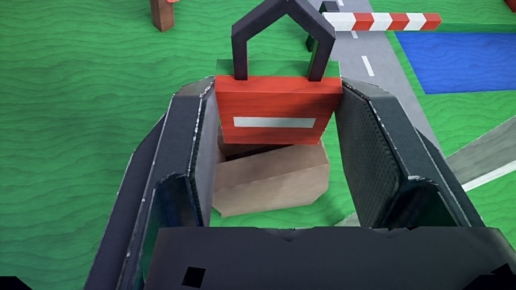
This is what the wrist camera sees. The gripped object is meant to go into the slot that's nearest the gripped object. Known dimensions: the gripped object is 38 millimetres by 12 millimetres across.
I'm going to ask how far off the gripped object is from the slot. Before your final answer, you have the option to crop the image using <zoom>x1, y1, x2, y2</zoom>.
<zoom>160, 0, 430, 270</zoom>
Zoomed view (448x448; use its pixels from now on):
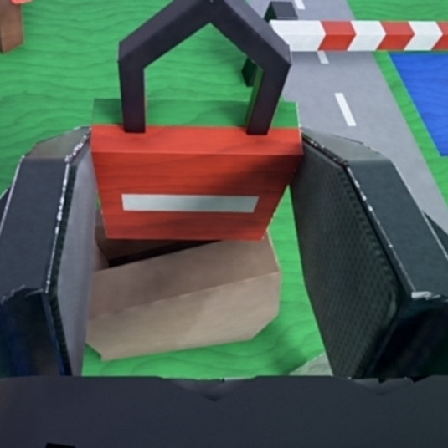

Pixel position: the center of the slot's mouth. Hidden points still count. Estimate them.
x=159, y=232

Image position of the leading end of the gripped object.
x=184, y=217

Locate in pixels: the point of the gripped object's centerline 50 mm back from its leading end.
x=201, y=79

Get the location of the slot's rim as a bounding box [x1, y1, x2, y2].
[86, 193, 237, 272]

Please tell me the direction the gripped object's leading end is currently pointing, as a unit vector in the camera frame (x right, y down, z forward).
[-0.02, 0.40, 0.92]

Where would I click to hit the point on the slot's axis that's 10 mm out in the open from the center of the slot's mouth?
x=152, y=215

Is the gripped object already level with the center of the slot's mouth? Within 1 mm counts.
no

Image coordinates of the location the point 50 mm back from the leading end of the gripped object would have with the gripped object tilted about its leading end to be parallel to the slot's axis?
x=142, y=78

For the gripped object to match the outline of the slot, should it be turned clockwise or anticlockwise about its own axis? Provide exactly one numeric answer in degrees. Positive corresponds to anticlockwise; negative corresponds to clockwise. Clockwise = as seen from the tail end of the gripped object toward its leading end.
+12

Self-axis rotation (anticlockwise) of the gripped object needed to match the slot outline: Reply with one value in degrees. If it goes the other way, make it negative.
+12

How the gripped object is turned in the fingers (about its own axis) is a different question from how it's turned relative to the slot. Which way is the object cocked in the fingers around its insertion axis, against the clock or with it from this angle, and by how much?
With the clock, 2°

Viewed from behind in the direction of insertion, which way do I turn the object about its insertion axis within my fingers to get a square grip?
Anticlockwise

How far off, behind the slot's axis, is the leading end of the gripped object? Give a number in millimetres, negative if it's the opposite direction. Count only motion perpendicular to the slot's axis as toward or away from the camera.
-3

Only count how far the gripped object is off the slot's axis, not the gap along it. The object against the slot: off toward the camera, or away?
toward the camera

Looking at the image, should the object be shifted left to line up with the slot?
Yes

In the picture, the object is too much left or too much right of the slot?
Too much right

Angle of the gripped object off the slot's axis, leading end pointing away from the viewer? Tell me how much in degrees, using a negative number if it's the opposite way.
+4
